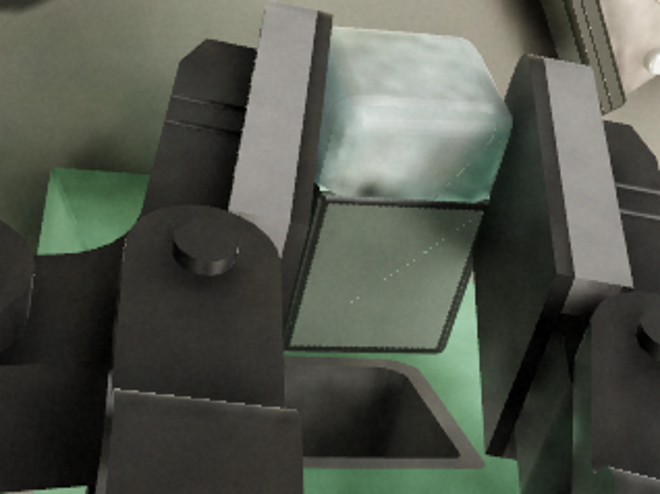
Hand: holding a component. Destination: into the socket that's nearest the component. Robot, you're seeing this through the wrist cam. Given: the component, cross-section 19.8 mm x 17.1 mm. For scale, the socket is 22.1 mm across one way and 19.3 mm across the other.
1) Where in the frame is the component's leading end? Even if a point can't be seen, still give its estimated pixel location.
[344, 306]
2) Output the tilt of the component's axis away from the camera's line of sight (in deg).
51
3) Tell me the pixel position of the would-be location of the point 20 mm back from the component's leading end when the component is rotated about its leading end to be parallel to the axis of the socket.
[385, 143]
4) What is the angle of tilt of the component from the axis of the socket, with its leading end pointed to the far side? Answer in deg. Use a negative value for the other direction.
+13
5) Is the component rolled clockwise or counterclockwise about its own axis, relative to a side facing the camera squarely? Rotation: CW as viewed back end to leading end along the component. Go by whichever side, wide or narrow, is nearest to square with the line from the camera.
Counterclockwise
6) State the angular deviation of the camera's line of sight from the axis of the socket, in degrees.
61
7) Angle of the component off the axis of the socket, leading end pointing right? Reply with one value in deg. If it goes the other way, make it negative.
-2
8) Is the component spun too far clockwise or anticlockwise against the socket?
clockwise
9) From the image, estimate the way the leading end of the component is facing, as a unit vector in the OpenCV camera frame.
[-0.22, 0.78, 0.59]
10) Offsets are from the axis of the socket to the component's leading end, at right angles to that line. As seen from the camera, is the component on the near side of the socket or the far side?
far
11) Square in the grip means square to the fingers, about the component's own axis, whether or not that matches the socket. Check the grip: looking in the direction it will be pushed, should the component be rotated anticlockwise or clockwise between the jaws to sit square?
It should be rotated clockwise between the jaws.
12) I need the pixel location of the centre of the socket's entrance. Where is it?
[341, 409]
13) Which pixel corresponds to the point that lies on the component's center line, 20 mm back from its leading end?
[386, 163]
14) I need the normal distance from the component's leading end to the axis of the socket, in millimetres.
7
